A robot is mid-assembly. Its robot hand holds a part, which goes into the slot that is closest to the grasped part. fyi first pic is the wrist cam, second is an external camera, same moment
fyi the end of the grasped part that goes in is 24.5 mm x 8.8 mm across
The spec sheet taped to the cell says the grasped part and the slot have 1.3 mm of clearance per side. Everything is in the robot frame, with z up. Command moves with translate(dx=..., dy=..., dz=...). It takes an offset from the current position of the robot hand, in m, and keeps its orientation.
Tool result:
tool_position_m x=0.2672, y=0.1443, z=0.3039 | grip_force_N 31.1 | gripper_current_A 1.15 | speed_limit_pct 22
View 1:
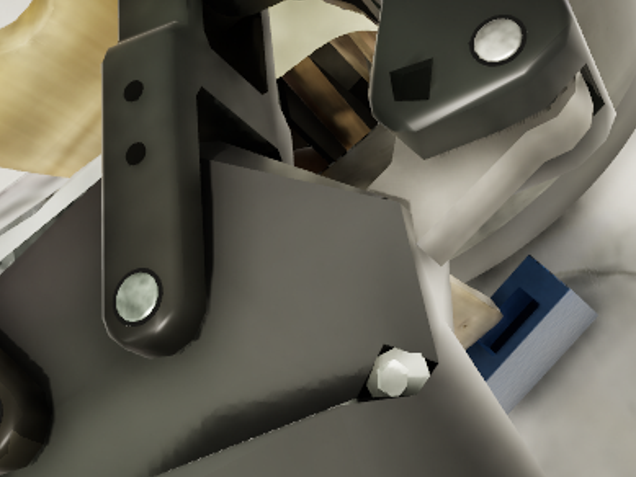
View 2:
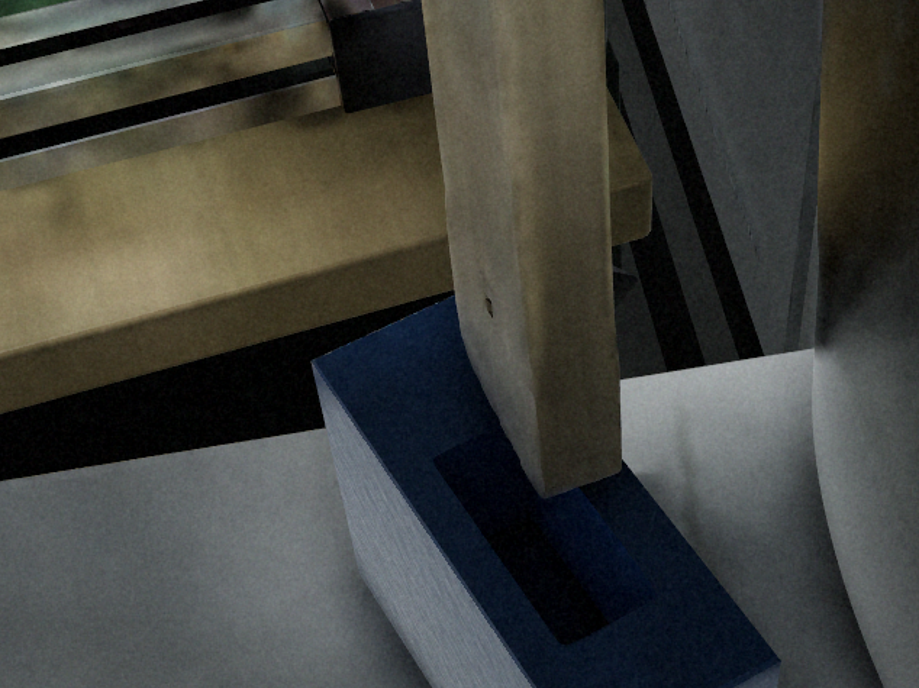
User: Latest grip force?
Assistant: 31.1 N
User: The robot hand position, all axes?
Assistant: x=0.2672, y=0.1443, z=0.3039
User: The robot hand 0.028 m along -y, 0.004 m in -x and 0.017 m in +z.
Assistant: translate(dx=-0.0040, dy=-0.0280, dz=0.0170)
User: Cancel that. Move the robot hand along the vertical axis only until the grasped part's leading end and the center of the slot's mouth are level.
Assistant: translate(dx=0.0000, dy=0.0000, dz=-0.0034)
